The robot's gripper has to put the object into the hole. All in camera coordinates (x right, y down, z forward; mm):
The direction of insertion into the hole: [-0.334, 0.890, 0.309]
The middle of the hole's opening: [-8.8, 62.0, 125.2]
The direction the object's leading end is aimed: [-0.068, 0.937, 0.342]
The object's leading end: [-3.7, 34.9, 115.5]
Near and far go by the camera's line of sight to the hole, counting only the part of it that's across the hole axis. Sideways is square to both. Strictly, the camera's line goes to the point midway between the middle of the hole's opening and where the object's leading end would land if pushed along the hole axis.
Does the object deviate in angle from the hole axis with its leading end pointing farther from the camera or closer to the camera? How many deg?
Farther, 4°

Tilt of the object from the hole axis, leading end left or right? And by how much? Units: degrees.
Right, 15°

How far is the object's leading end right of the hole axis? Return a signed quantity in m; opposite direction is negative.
-0.0047

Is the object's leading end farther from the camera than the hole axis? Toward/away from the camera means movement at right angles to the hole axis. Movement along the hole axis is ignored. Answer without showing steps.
No
